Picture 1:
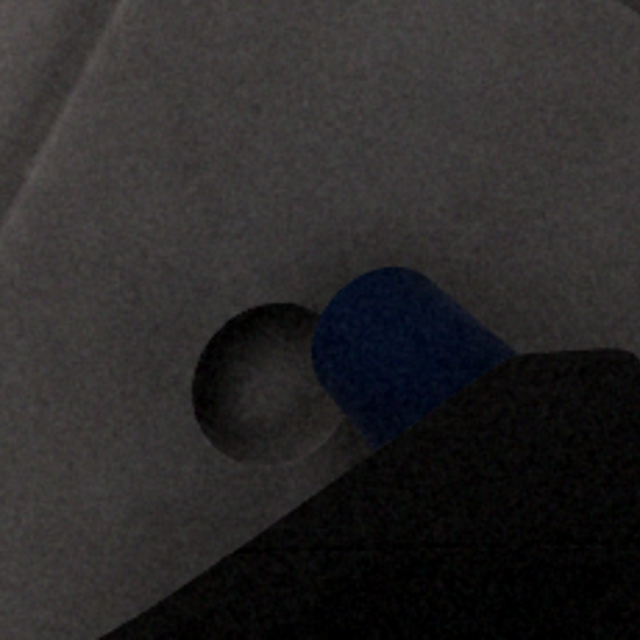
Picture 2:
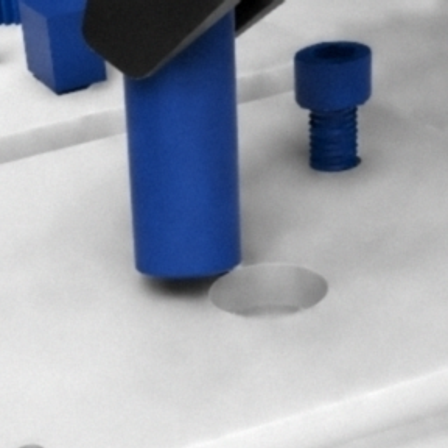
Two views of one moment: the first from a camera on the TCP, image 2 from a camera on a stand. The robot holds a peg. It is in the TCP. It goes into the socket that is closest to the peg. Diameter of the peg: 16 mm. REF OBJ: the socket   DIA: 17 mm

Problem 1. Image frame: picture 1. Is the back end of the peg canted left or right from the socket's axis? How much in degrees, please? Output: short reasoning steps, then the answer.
Leading end at (380, 336)
10 mm back along its center line: (422, 378)
If it were straight, that would be at (411, 362)
The difference has a component of 11.4 px right
At about 9.6 px/mm, that's 11.4 / 9.6 = 1.2 mm
Its back end leans asin(1.2 / 10) = 7° that way, so its leading end points left
Answer: Right, 7°
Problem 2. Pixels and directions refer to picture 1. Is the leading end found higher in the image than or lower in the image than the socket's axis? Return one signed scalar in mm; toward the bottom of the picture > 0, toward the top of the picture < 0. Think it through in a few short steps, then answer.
Leading end at (380, 336), socket at (274, 385)
Gap along the axis ≈ 3.5 mm
Pushed straight in, it lands at (370, 328)
Its miss has a component of 47.9 px toward the top of the picture
Scale that way ≈ 9.24 px/mm
Offset = 47.9 / 9.24 = 5.2 mm
Answer: -5.2
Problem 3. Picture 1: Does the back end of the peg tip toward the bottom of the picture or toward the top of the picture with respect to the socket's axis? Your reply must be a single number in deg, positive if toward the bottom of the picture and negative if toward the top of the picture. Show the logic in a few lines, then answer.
Leading end at (380, 336)
10 mm back along its center line: (422, 378)
If it were straight, that would be at (411, 362)
The difference has a component of 18.4 px toward the bottom of the picture
At about 10.08 px/mm, that's 18.4 / 10.08 = 1.8 mm
Its back end leans asin(1.8 / 10) = 10° that way, so its leading end points toward the top of the picture
Answer: 10
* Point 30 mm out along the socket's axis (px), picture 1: (356, 492)
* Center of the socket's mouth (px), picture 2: (267, 288)
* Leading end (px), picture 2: (188, 266)
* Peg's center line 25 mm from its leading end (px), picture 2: (180, 94)
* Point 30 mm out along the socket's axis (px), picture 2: (259, 89)
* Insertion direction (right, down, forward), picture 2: [0.14, 0.83, 0.54]
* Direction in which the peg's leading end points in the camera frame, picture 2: [0.09, 0.93, 0.35]
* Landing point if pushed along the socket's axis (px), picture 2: (189, 287)
